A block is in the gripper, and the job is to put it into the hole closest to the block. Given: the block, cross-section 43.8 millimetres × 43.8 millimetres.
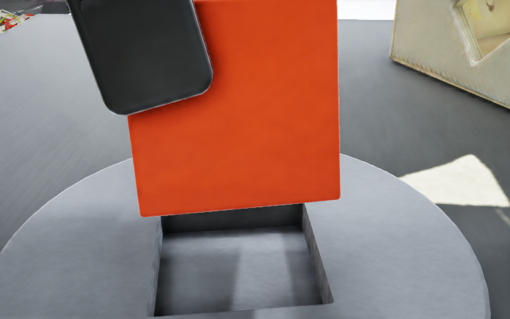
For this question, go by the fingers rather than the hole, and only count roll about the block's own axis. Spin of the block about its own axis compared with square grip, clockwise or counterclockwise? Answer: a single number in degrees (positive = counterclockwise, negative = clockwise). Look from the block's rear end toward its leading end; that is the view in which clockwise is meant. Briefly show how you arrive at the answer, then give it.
Across its leading end, its midline runs from [150, 187] to [319, 173]
Square in the fingers, that would run from [150, 187] to [320, 173]
So it's rolled about 1° counterclockwise
Answer: 1
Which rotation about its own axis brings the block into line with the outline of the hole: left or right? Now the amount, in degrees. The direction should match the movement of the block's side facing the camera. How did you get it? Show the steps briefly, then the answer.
Across its leading end, its midline runs from [150, 187] to [319, 173]
Matched to the hole, that would run from [150, 187] to [320, 173]
So it's rolled about 1° right
Answer: 1° left
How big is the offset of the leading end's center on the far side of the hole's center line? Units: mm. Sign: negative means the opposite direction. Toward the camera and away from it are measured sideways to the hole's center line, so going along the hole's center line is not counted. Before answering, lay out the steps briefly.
Leading end at [236, 180], hole at [235, 248]
Gap along the axis ≈ 22.2 mm
Pushed straight in, it lands at [238, 247]
Its miss has a component of 0.8 px farther from the camera
Scale that way ≈ 2.34 px/mm
Offset = 0.8 / 2.34 = 0.3 mm
Answer: 0.3
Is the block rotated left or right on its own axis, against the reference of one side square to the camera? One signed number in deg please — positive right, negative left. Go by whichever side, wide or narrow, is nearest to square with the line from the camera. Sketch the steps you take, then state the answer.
Across its leading end, its midline runs from [150, 187] to [319, 173]
Square to the camera, that would run from [150, 186] to [320, 173]
So it's rolled about 2° right
Answer: 2
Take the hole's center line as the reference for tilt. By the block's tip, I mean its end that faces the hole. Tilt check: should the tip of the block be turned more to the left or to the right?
left
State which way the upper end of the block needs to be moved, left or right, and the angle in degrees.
Right, 2 degrees
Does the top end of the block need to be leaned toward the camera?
Yes
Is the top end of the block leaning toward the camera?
No
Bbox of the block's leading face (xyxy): [139, 152, 341, 219]
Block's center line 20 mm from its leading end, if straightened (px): [233, 109]
